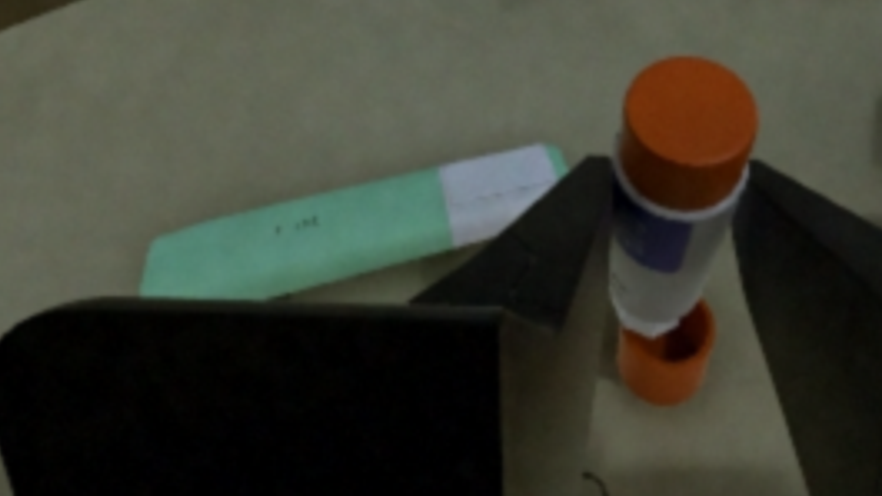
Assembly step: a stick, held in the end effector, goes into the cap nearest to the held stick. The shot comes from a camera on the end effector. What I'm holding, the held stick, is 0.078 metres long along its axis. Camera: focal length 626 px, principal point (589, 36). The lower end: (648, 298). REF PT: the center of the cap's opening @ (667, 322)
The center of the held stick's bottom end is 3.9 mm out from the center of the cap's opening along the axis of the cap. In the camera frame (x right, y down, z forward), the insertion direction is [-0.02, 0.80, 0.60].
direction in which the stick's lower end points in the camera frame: [0.00, 0.65, 0.76]
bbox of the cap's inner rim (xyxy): [627, 285, 708, 362]
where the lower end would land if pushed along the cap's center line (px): (647, 307)
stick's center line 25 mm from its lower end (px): (657, 256)
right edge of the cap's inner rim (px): (708, 331)
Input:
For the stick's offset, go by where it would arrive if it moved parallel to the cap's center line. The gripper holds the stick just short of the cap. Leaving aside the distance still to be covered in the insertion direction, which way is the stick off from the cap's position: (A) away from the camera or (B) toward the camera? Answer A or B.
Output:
A
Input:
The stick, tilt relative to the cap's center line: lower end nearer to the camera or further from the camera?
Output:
further
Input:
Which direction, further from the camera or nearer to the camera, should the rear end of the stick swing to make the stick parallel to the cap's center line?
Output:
further
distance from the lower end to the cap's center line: 5.6 mm
